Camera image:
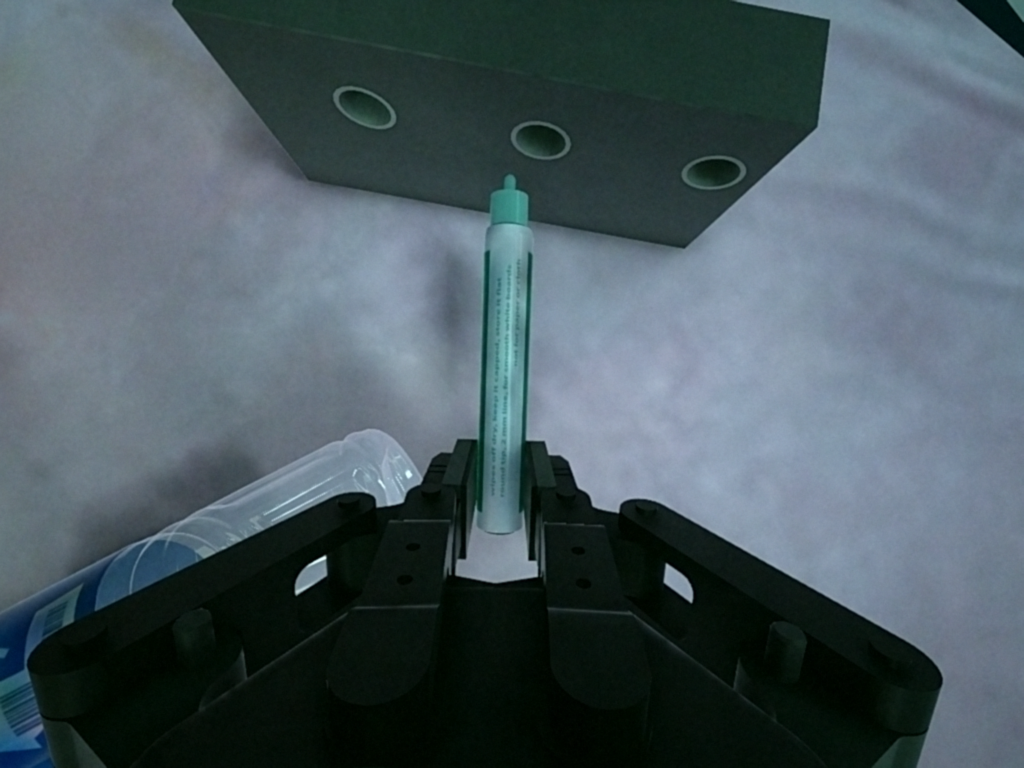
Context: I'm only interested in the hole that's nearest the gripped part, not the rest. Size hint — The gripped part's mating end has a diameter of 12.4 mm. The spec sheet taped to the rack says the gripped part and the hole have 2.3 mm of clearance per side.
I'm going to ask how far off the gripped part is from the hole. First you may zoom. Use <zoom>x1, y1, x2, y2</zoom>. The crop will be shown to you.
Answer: <zoom>400, 50, 680, 330</zoom>
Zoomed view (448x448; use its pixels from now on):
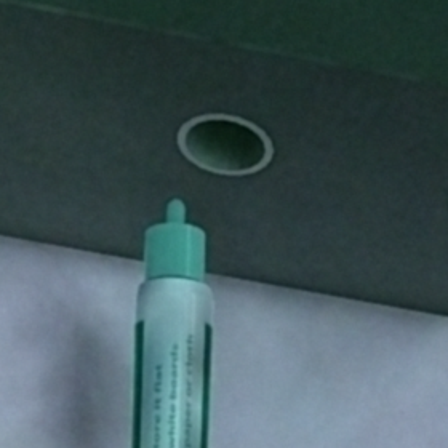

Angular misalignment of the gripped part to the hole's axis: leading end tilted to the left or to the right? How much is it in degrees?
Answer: 8 degrees left

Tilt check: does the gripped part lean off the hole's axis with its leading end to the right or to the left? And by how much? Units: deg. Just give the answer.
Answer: 8 degrees left

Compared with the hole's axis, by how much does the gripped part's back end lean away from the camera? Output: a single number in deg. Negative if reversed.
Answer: 5

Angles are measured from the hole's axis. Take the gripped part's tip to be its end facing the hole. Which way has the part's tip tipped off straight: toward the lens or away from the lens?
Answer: Toward the lens, by 5°.
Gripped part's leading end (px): [176, 199]
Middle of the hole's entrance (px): [224, 146]
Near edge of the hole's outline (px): [230, 120]
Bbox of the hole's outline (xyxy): [185, 119, 265, 170]
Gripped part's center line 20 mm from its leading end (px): [173, 296]
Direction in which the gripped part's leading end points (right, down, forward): [0.03, -1.00, -0.01]
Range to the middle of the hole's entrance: 17.6 cm
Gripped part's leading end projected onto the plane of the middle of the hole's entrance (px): [187, 140]
